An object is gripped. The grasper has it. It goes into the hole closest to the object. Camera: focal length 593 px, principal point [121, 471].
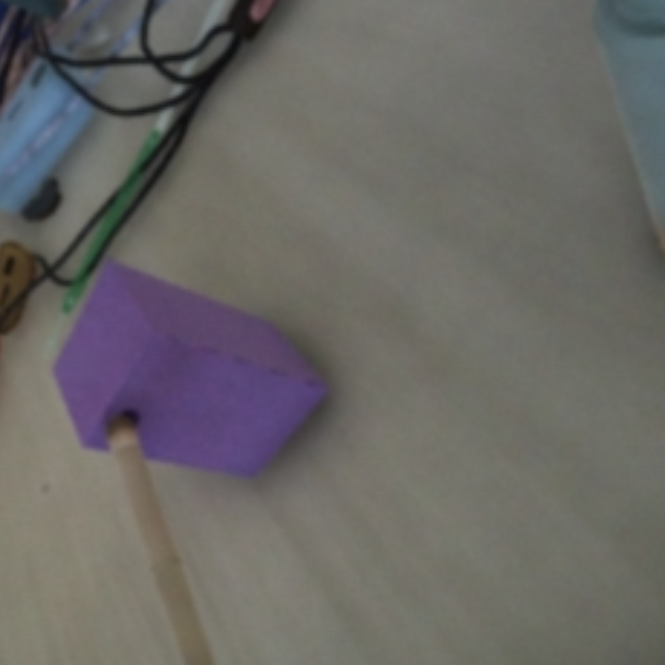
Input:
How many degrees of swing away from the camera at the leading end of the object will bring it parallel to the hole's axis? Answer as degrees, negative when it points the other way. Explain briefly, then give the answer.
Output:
If it were straight, the object would be seen about 45° from end-on
It's seen about 53° from end-on
Its back end leans 53 - 45 = 8° farther from the camera, so its leading end points closer to the camera
So: 8

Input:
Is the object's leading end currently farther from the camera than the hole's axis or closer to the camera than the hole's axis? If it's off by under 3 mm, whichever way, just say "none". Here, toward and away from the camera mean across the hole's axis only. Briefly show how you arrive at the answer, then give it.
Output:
Leading end at [116, 419], hole at [125, 423]
Gap along the axis ≈ 1.0 mm
Pushed straight in, it lands at [115, 417]
Its miss has a component of 9.1 px closer to the camera
Scale that way ≈ 2.24 px/mm
Offset = 9.1 / 2.24 = 4.1 mm
So: Closer
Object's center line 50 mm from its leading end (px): [164, 562]
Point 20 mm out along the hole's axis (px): [146, 467]
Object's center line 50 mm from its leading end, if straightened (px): [174, 545]
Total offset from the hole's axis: 4.6 mm
